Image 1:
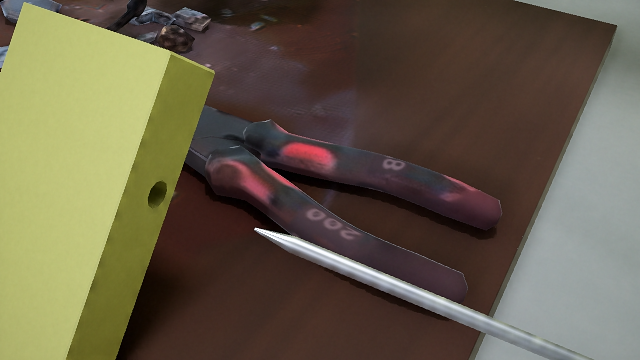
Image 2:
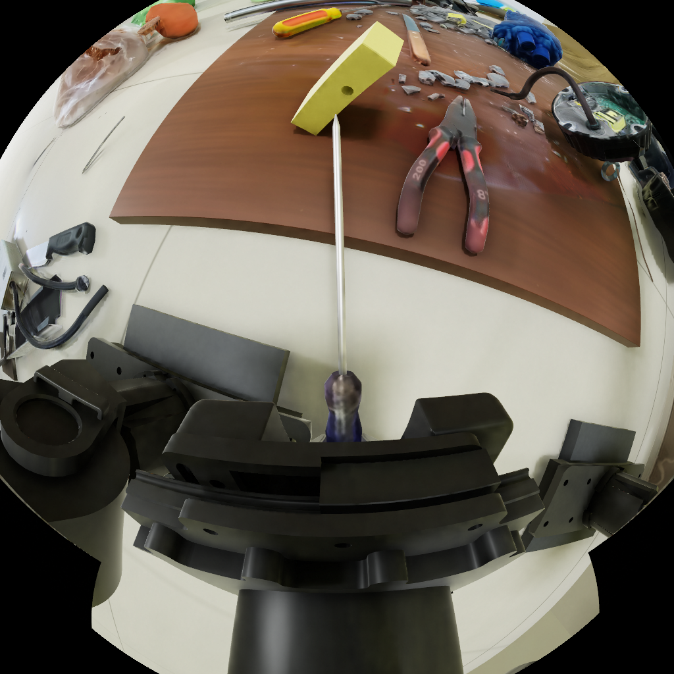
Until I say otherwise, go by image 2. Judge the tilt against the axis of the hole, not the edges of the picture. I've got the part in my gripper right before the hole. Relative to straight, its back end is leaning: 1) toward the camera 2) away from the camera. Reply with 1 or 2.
2
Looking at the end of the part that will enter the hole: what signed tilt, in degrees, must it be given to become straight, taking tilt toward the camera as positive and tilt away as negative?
-9°
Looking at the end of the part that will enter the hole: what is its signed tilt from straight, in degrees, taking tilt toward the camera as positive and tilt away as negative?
9°
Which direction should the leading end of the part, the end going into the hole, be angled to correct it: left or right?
right
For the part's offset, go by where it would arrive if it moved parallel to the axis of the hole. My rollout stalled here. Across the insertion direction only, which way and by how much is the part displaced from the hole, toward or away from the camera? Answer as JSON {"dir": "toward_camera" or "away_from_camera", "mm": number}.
{"dir": "toward_camera", "mm": 2}
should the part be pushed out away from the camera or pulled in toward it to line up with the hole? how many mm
pushed out away from the camera, 2 mm
